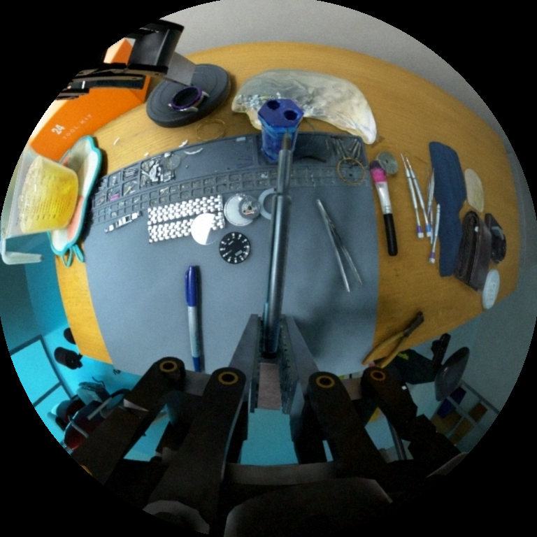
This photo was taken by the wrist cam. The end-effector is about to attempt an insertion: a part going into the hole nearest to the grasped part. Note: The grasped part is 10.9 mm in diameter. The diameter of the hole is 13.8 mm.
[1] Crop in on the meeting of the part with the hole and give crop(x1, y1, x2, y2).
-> crop(230, 300, 330, 400)
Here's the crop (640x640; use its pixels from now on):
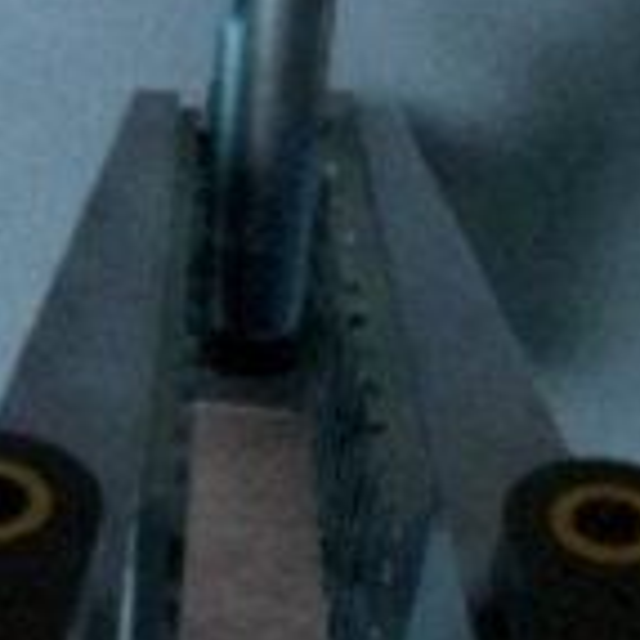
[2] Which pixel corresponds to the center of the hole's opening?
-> (245, 340)
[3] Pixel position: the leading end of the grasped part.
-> (247, 313)
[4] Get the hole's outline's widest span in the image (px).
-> 131
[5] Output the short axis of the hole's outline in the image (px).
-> 70
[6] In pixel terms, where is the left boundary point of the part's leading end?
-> (194, 308)
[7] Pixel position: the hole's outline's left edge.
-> (180, 334)
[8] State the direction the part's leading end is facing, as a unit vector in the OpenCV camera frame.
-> [-0.08, 0.98, 0.18]
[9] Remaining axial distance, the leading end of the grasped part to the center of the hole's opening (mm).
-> 4.7 mm
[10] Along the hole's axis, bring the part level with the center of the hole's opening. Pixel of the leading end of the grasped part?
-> (243, 349)
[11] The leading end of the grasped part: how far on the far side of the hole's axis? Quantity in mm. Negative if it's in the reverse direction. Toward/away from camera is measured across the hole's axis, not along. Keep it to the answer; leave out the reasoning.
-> -1.7
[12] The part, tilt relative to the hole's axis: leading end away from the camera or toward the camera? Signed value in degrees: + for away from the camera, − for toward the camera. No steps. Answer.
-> 2
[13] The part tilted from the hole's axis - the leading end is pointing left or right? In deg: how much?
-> 0°
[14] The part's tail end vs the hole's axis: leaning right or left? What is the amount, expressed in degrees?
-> 0°
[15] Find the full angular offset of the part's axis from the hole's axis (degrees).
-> 2
